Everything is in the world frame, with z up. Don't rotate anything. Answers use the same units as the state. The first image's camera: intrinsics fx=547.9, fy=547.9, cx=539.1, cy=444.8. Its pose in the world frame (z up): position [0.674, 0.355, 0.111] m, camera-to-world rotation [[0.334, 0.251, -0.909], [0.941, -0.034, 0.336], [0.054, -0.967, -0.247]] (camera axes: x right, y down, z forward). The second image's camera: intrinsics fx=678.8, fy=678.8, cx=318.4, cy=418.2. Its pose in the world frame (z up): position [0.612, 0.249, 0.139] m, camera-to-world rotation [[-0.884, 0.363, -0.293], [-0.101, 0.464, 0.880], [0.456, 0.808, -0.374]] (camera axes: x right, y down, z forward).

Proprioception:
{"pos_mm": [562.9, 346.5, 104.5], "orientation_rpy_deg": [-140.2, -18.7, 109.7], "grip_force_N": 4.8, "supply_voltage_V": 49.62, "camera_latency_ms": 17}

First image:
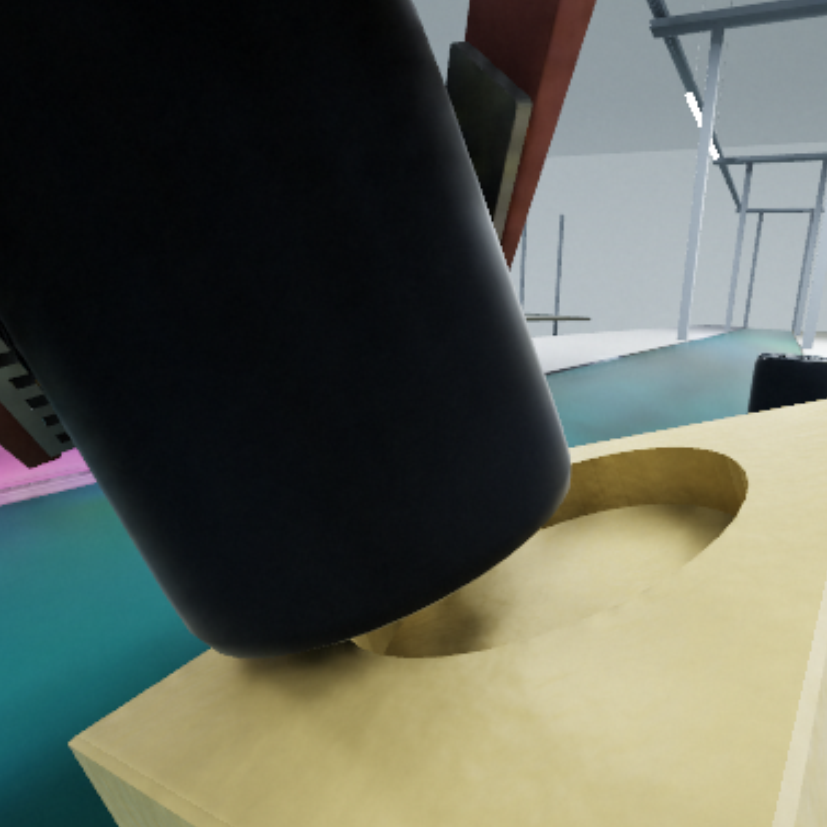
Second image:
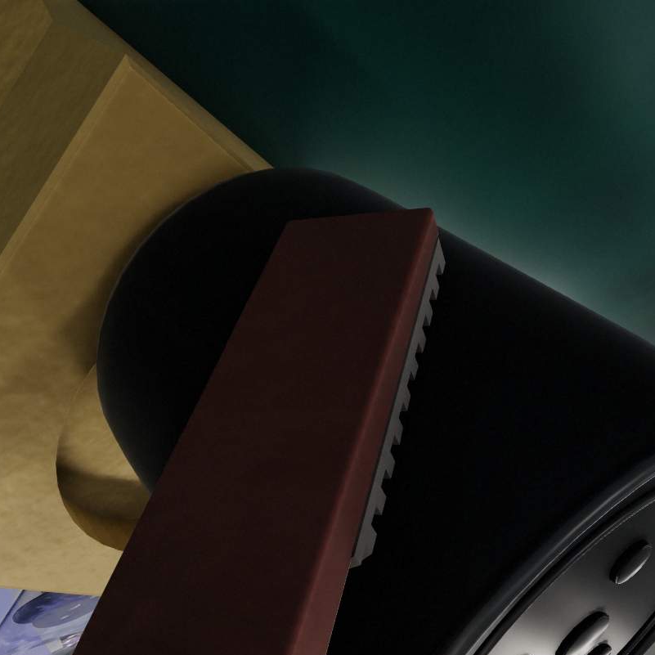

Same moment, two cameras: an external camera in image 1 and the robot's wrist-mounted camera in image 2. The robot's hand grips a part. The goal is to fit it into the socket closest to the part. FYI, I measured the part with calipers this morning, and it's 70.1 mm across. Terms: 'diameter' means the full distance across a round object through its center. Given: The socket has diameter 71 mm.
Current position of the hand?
[562.9, 346.5, 104.5]
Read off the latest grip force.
4.8 N
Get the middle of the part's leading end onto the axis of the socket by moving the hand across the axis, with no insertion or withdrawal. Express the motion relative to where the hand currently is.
[11.9, 20.9, 10.1]
